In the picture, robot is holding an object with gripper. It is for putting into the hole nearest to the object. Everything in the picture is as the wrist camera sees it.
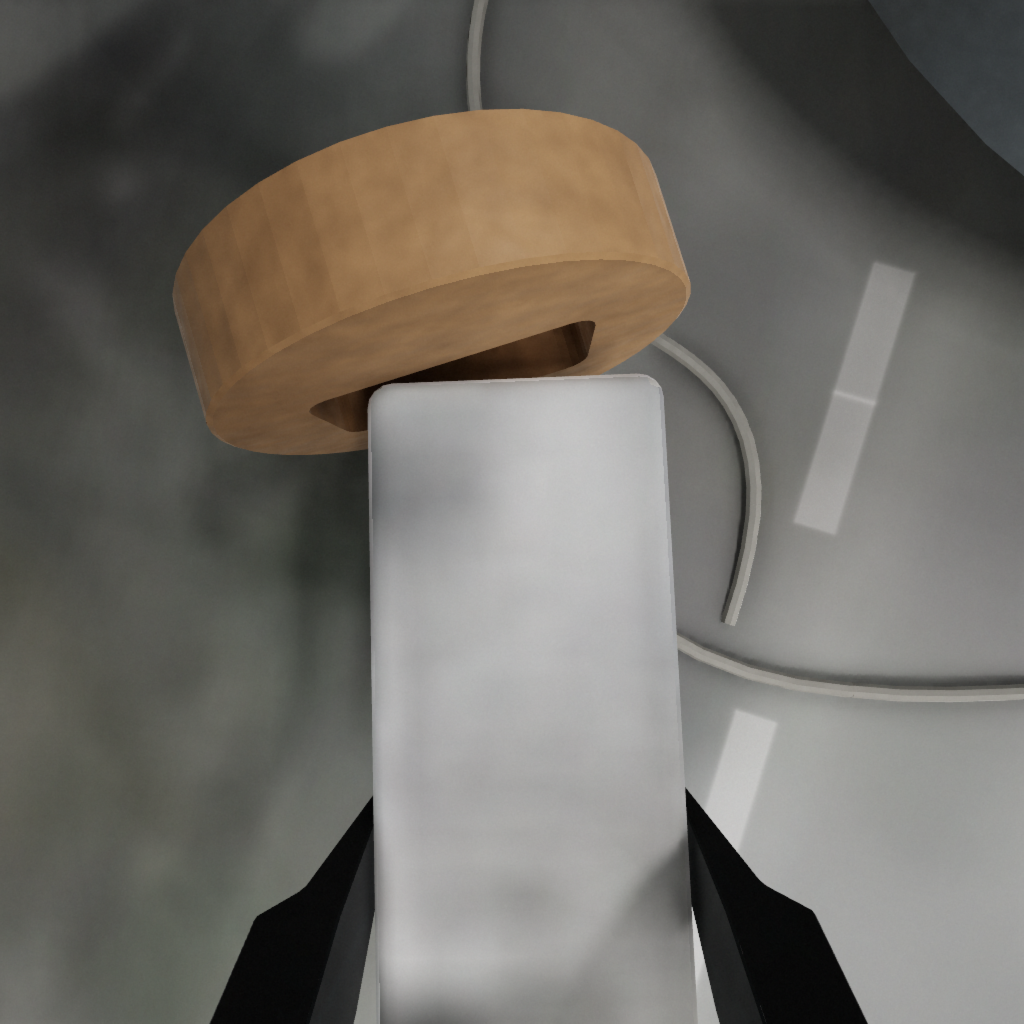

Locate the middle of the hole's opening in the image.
(459, 382)
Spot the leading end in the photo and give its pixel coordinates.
(515, 394)
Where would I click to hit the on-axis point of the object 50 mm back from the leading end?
(524, 638)
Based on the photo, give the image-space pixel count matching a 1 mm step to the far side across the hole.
1.3
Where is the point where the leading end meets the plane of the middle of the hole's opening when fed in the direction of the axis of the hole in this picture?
(506, 363)
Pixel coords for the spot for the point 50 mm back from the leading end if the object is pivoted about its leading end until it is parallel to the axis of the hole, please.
(586, 626)
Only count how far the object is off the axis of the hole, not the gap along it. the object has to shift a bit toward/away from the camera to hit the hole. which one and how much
away, 3.4 mm
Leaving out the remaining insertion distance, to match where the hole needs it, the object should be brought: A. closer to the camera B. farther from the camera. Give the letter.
B
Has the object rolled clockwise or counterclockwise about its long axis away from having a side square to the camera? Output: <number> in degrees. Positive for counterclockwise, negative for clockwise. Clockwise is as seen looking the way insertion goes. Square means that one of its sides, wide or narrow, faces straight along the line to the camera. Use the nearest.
1
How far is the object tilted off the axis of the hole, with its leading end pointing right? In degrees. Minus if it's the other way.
15
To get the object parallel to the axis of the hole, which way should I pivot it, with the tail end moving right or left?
Right
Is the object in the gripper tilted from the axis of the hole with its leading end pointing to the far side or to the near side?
Far side
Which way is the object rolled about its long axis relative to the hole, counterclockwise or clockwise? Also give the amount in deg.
Clockwise, 1 degree
